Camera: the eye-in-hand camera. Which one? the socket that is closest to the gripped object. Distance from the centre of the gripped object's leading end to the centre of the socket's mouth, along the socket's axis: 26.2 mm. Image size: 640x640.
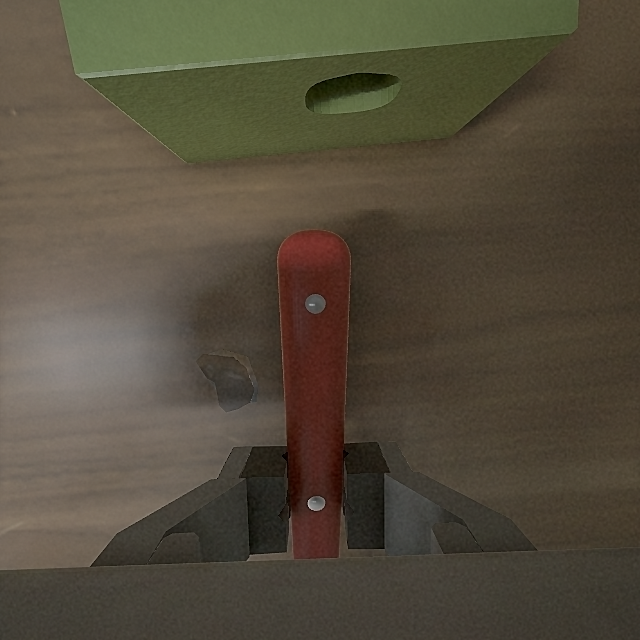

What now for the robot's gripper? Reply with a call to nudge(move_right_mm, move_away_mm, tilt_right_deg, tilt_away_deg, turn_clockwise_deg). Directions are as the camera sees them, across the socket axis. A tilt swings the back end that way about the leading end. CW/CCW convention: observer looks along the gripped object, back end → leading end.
nudge(10.8, 1.3, 6, 0, 0)
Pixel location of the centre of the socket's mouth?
[352, 95]
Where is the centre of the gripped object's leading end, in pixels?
[313, 229]
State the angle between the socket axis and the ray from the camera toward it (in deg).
67°
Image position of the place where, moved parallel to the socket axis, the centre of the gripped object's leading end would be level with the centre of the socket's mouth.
[300, 100]
